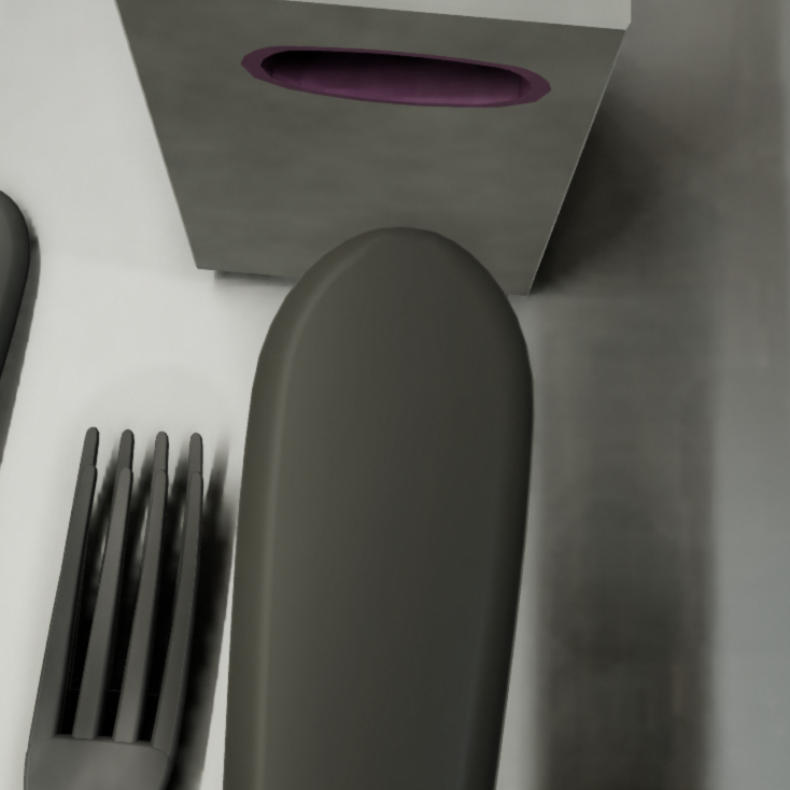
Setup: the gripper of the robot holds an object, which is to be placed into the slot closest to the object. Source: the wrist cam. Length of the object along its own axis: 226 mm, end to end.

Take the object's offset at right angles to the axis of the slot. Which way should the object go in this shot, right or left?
It should go left.
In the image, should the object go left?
Yes
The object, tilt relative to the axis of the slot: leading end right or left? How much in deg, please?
1 deg right
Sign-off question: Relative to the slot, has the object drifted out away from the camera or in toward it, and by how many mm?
In toward the camera, 2.6 mm
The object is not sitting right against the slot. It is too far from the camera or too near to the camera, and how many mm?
Too near to the camera, by 2.6 mm.
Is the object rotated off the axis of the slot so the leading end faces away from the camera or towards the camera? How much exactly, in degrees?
0 deg
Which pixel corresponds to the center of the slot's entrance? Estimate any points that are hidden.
(396, 78)
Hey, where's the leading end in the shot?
(410, 228)
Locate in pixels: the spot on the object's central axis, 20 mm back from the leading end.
(383, 495)
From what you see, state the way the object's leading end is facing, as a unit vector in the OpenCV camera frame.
[0.09, -0.92, 0.39]
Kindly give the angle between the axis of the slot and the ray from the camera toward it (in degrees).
59
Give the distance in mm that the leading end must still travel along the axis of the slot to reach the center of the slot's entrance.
14.4 mm
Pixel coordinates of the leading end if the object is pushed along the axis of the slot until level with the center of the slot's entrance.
(423, 64)
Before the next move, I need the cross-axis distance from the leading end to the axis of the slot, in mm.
3.3
